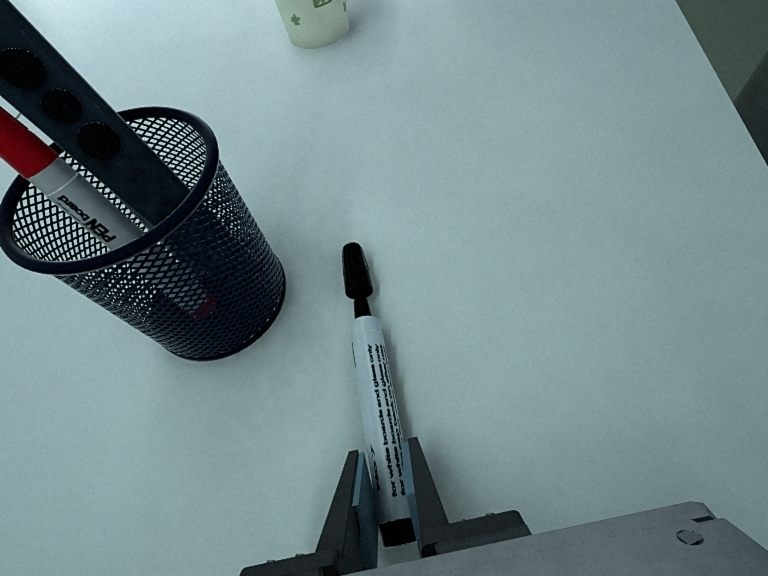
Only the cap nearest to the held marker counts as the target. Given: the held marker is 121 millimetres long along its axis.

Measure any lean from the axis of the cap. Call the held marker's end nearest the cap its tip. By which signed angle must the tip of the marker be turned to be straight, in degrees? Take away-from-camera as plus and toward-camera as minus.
-2°
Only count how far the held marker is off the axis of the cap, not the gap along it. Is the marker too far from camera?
No
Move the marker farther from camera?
Yes
